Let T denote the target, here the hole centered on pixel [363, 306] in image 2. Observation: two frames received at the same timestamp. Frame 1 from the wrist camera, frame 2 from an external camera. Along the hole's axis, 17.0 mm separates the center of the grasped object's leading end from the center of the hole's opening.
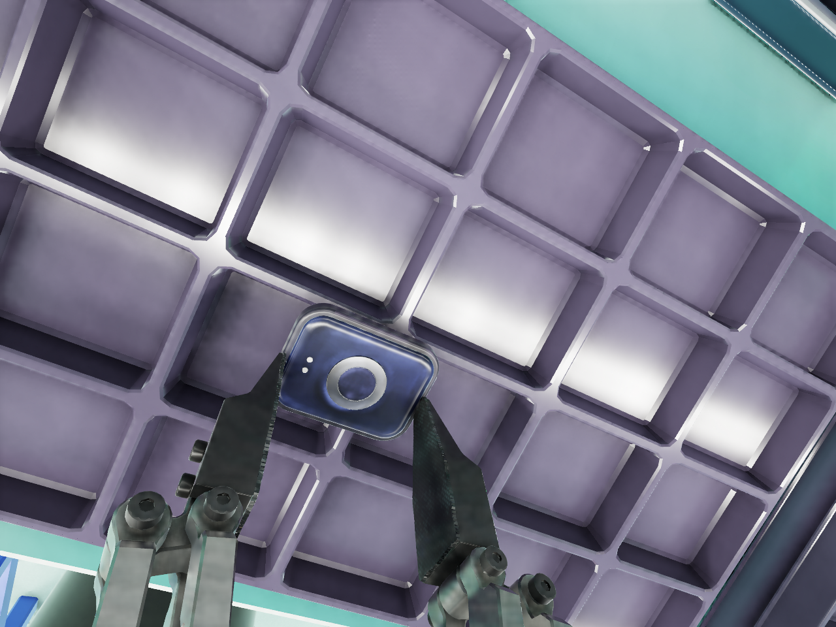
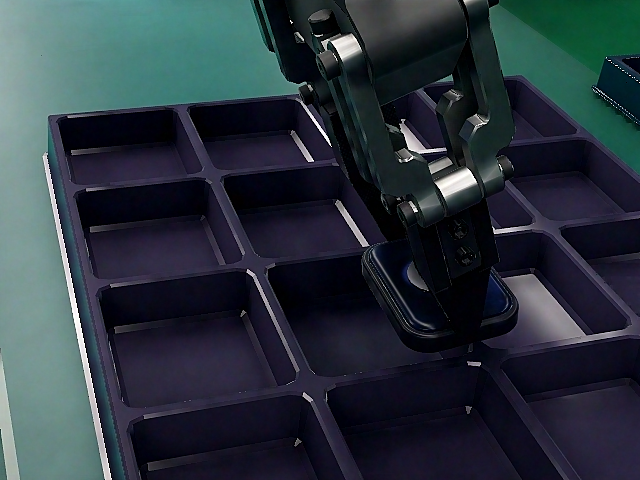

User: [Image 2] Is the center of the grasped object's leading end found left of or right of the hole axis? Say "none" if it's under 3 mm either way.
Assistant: Right
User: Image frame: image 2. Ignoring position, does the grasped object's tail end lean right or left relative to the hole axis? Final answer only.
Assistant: Left
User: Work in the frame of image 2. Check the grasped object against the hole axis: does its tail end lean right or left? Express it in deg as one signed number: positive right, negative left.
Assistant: -4.5
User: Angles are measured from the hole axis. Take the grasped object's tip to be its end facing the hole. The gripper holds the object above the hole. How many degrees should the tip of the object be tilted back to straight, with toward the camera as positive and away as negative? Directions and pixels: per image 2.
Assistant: +5.4°
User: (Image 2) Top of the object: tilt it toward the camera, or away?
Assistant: Away
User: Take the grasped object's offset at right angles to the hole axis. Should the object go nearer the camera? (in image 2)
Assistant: No
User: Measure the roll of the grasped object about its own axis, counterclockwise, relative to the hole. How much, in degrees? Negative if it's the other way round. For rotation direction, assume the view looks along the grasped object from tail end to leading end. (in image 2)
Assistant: 0.6
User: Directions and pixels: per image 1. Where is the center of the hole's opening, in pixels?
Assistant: (276, 368)
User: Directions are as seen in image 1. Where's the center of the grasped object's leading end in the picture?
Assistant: (354, 369)
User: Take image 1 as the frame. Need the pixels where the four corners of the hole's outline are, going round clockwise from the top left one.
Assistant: (216, 261), (390, 337), (328, 461), (154, 400)
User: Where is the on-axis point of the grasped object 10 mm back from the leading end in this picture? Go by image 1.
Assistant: (356, 383)
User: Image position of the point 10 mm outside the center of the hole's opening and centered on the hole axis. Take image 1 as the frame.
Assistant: (273, 377)
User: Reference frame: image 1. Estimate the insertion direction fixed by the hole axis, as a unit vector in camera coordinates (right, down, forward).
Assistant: [-0.19, -0.24, 0.95]
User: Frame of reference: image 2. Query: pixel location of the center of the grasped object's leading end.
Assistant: (437, 297)
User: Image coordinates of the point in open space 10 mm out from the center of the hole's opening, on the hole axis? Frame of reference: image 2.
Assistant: (365, 282)
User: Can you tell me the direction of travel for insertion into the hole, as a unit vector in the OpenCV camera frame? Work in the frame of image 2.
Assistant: [-0.04, 0.85, 0.52]
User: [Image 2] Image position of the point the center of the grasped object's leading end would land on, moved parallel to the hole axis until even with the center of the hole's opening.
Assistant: (432, 339)
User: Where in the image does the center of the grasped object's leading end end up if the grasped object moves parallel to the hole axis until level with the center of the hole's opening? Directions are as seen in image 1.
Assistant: (351, 354)
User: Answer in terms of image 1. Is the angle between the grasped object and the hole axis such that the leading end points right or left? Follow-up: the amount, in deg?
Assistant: Left, 0.5 deg
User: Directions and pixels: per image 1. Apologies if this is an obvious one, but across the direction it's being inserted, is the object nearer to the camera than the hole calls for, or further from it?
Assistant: nearer
